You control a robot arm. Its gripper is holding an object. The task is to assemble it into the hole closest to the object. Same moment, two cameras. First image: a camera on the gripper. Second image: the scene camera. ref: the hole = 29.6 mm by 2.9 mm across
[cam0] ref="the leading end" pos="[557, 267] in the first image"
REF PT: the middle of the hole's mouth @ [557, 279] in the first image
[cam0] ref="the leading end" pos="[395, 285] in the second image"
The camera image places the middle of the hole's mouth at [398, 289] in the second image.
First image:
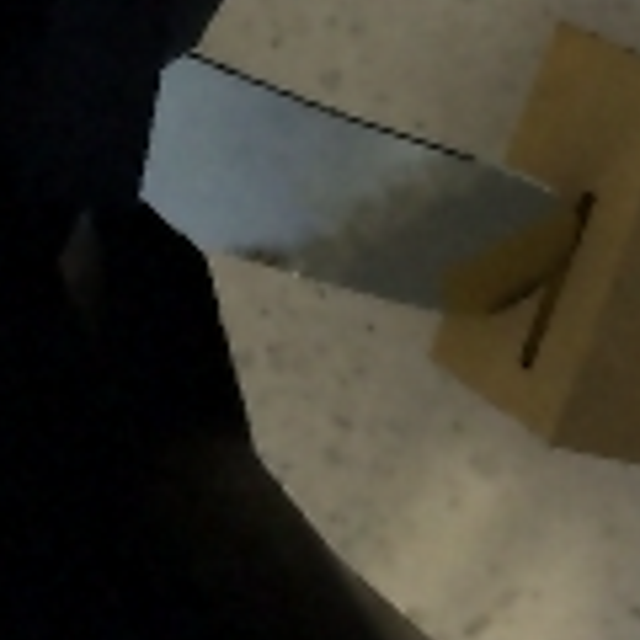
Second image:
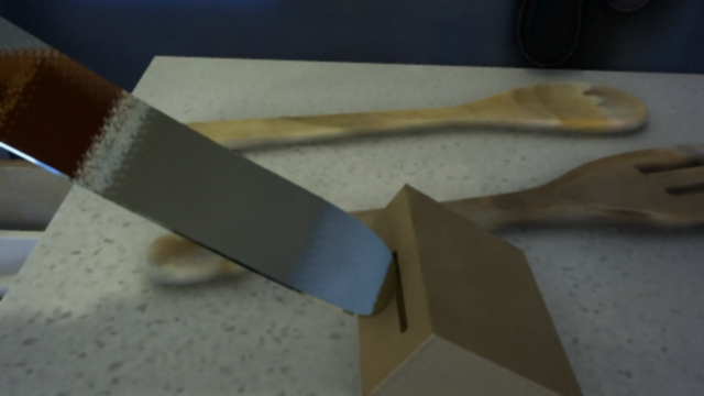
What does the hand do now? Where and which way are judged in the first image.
Turn the object 21° anticlockwise, as seen from its tail end. Shift the object 1.7 mm toward the bottom of the picture. Then guide it straight in.
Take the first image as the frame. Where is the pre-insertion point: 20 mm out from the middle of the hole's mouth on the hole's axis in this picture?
[477, 255]
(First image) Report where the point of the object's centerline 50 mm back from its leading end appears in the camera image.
[342, 204]
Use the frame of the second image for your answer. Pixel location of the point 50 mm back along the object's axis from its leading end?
[220, 200]
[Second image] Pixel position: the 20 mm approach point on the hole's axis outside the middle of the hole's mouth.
[333, 256]
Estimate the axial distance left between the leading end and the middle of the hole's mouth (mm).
0.2 mm
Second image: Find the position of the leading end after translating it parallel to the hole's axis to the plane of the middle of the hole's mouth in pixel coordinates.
[396, 285]
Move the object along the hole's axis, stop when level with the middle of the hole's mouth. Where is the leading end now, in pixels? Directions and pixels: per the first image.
[558, 267]
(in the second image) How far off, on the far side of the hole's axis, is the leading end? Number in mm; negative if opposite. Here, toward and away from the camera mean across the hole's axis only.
1.7
